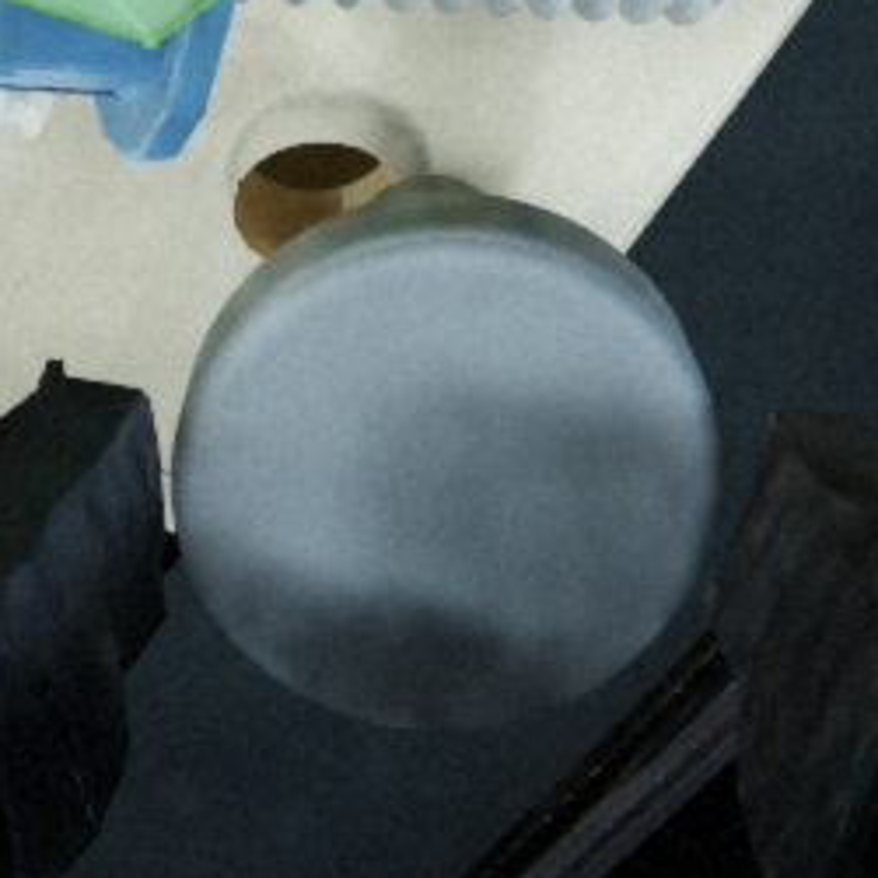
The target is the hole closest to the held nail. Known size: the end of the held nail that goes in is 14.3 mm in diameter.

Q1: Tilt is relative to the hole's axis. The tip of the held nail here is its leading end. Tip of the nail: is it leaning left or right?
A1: Right.

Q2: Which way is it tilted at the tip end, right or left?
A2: right

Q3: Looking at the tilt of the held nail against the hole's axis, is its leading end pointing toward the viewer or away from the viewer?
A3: away

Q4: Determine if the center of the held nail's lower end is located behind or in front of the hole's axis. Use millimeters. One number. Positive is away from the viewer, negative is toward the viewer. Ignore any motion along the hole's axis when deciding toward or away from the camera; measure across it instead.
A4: 0

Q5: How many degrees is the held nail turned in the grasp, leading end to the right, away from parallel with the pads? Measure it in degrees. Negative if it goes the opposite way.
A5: -1
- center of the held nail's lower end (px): (429, 251)
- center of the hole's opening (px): (319, 209)
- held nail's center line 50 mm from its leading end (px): (445, 470)
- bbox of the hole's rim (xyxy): [233, 142, 405, 271]
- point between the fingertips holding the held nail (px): (445, 468)
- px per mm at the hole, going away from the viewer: 8.4
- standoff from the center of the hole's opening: 7 mm
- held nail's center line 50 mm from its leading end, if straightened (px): (484, 740)
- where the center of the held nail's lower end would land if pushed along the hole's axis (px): (423, 199)
